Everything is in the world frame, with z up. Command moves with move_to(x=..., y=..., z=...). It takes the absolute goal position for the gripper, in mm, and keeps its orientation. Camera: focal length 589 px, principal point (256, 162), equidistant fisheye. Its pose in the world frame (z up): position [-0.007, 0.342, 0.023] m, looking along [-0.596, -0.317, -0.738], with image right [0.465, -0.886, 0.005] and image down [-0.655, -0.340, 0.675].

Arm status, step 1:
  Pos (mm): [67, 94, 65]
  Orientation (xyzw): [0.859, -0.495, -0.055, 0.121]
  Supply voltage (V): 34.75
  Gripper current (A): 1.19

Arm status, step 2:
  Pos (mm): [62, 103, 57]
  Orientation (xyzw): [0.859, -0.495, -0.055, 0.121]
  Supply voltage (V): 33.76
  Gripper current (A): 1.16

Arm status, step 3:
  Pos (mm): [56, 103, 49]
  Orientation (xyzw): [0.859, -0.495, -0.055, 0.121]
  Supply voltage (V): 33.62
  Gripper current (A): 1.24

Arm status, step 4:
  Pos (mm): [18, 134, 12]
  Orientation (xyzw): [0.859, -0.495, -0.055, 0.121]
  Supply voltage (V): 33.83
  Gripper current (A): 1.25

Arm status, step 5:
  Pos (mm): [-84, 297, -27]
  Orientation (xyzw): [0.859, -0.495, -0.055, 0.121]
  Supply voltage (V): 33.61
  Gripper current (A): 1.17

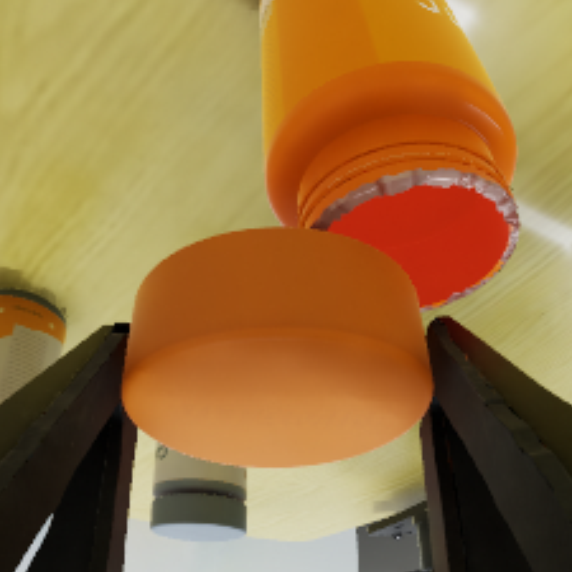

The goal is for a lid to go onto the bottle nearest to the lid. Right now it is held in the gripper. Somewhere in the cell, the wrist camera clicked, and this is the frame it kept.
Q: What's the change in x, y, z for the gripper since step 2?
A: [-146, 194, -84]
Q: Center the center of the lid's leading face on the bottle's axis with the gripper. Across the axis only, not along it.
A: move_to(x=-64, y=280, z=-27)
